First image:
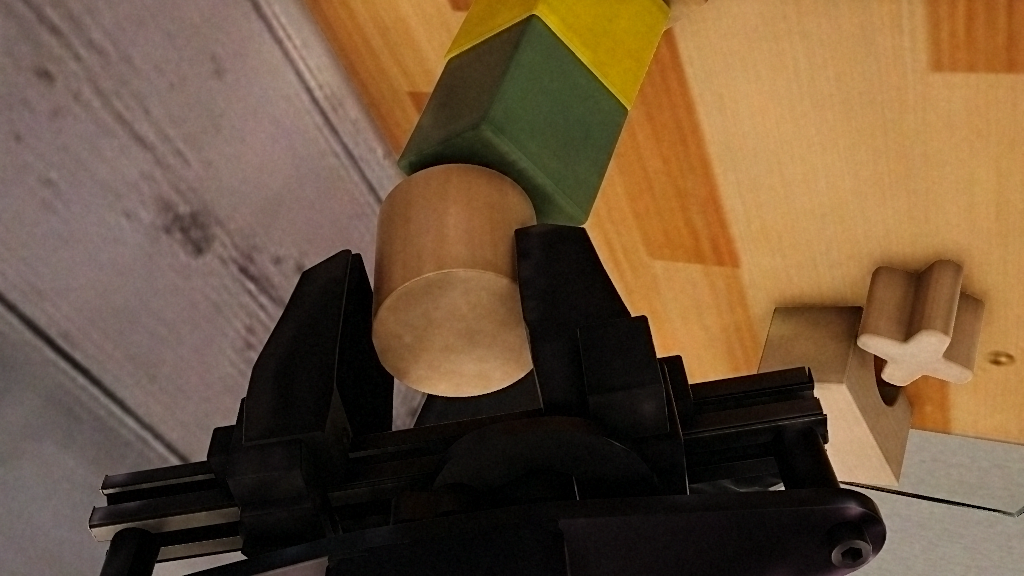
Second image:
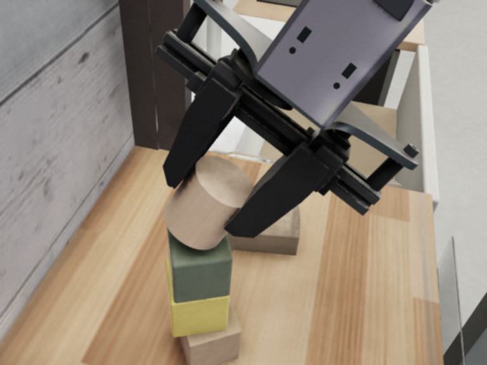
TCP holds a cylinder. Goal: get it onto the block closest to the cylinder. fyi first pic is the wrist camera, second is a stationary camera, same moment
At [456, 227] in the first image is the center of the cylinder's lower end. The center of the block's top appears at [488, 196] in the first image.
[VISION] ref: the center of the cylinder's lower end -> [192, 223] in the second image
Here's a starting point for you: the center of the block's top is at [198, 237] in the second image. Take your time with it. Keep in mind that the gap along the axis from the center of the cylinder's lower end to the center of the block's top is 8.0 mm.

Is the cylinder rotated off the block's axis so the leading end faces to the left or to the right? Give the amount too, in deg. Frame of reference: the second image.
29° left
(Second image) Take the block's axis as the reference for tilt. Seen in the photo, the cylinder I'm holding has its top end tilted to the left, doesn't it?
No
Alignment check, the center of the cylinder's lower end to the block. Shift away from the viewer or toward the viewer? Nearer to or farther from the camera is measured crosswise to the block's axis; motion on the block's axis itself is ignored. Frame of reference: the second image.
Toward
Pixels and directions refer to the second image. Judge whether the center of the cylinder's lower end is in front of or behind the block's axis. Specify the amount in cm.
0.1 cm behind
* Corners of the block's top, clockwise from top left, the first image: [389, 165], [482, 127], [589, 228], [492, 255]
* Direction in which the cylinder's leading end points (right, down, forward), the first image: [-0.06, -0.66, 0.75]
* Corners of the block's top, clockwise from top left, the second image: [166, 218], [222, 212], [233, 258], [171, 266]
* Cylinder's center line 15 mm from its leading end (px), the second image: [209, 201]
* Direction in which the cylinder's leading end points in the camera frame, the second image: [-0.53, 0.65, 0.54]
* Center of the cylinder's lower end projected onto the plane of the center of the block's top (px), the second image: [192, 235]
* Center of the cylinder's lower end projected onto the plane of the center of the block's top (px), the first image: [472, 193]
